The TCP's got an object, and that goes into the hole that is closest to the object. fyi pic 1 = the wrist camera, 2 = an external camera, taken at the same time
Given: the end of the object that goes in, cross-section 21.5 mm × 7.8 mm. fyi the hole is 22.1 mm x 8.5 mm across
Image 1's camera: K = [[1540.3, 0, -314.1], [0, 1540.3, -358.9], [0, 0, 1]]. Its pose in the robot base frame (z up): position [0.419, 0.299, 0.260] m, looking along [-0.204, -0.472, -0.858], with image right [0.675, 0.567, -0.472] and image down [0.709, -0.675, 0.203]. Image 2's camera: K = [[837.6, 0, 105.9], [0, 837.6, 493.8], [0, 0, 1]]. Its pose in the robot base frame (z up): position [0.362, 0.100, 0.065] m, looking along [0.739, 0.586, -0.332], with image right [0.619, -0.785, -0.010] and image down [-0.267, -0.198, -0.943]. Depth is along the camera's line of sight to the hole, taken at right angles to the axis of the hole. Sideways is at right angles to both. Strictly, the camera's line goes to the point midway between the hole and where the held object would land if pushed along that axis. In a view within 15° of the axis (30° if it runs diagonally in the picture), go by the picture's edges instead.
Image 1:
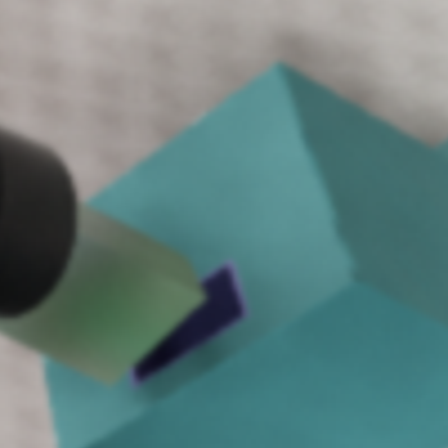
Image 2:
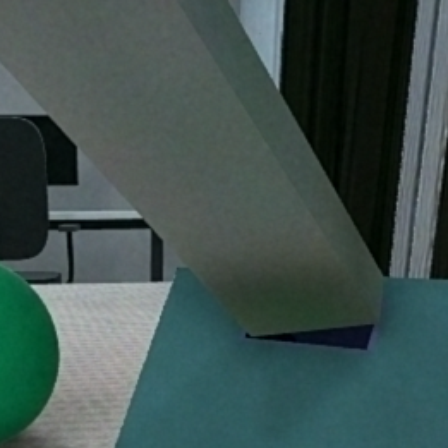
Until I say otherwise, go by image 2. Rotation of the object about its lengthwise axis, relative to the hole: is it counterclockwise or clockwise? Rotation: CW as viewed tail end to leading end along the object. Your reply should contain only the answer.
counterclockwise
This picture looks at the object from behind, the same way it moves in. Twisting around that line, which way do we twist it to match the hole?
Clockwise.
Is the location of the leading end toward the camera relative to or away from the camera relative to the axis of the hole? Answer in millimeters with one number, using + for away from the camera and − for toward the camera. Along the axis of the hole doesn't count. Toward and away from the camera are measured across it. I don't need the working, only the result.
-1.7
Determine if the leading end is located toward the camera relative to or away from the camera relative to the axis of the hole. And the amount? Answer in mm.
toward, 1.7 mm
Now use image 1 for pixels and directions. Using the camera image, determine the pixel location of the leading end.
[149, 322]
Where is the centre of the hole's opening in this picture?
[182, 324]
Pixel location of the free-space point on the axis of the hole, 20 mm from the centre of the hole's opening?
[83, 276]
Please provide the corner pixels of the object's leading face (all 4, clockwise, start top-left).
[95, 345], [187, 256], [207, 297], [111, 388]
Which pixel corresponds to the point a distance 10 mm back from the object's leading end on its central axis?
[100, 297]
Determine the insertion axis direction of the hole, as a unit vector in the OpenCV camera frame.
[0.82, 0.49, 0.29]
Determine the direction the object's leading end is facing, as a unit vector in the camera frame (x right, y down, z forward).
[0.82, 0.49, 0.29]
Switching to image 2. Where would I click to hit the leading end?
[315, 308]
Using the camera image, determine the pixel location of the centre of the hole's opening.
[310, 320]
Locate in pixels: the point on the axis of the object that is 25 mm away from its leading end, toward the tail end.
[255, 225]
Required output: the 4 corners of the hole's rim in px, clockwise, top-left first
[259, 293], [381, 301], [366, 350], [244, 337]
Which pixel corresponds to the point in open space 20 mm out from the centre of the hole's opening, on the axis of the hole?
[265, 259]
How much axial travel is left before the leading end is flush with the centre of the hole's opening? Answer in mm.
4.5 mm
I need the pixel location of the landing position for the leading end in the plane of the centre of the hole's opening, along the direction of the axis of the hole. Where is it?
[324, 320]
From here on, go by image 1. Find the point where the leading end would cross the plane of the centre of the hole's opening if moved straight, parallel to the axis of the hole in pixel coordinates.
[171, 332]
